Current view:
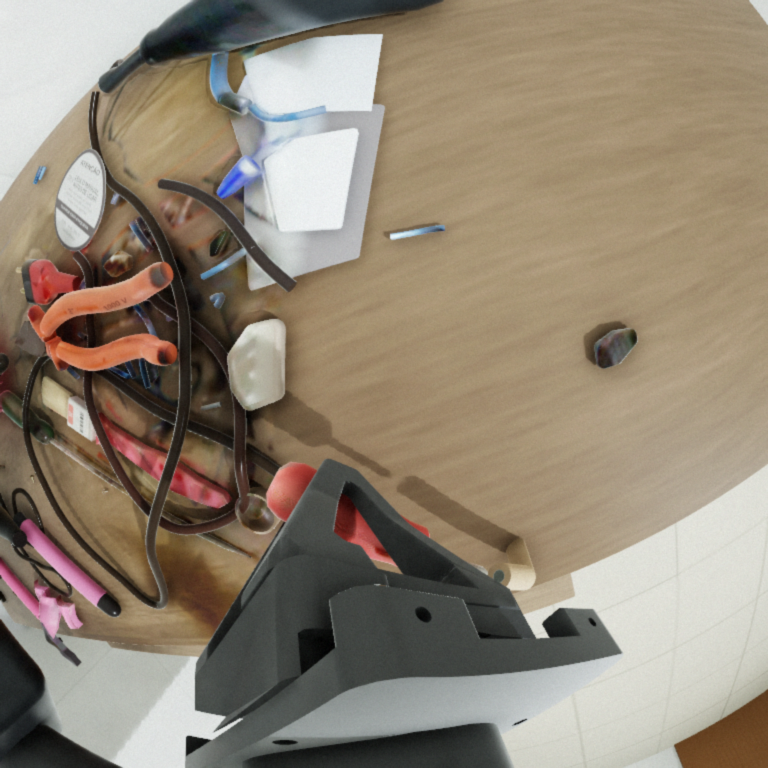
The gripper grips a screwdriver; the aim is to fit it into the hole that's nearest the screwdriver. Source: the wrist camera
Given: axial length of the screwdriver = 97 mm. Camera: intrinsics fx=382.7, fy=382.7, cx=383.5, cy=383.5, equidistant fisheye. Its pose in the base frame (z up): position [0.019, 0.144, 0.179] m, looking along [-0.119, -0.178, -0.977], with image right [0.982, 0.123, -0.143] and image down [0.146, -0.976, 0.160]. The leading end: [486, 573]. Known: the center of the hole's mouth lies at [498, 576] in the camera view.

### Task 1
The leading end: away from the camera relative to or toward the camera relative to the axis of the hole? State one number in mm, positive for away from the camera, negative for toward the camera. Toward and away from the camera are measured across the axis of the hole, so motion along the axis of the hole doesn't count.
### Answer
2.7

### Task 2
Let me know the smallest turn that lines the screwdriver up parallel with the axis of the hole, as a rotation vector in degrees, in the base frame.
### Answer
[8, 22, -5]

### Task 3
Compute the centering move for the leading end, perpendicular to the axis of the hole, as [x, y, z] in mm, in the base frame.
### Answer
[1.9, 0.6, 2.0]

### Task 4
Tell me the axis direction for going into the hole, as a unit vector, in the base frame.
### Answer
[0.72, -0.41, -0.57]

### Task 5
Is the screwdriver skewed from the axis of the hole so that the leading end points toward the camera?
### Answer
Yes

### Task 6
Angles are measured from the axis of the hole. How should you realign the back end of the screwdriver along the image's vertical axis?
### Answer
Tilt it down
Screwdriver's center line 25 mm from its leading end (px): [439, 556]
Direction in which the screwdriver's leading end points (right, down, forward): [0.86, 0.48, 0.16]
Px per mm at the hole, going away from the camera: 1.9
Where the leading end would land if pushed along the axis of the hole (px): [493, 574]
